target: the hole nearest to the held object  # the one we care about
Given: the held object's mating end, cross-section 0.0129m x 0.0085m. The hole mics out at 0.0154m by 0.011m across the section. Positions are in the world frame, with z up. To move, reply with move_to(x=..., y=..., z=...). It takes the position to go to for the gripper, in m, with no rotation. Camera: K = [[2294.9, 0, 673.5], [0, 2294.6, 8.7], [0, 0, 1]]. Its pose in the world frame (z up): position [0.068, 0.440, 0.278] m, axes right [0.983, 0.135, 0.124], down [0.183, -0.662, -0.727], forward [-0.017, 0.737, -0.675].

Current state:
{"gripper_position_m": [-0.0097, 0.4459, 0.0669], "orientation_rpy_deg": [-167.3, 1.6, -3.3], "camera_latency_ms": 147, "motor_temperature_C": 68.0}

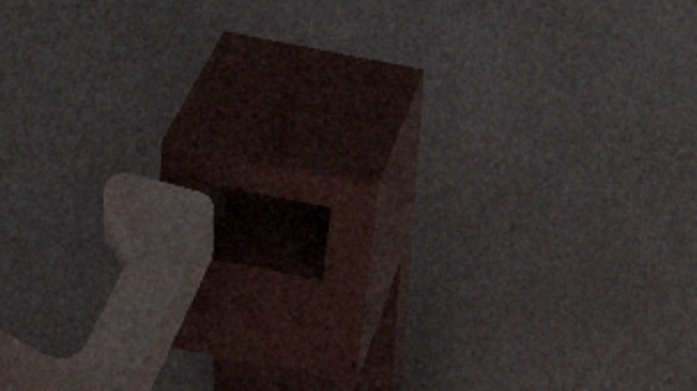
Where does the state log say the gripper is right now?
[-0.0097, 0.4459, 0.0669]
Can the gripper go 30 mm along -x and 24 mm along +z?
move_to(x=-0.0397, y=0.4459, z=0.0909)
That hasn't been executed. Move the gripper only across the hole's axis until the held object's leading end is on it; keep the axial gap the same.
move_to(x=0.0000, y=0.4441, z=0.0592)
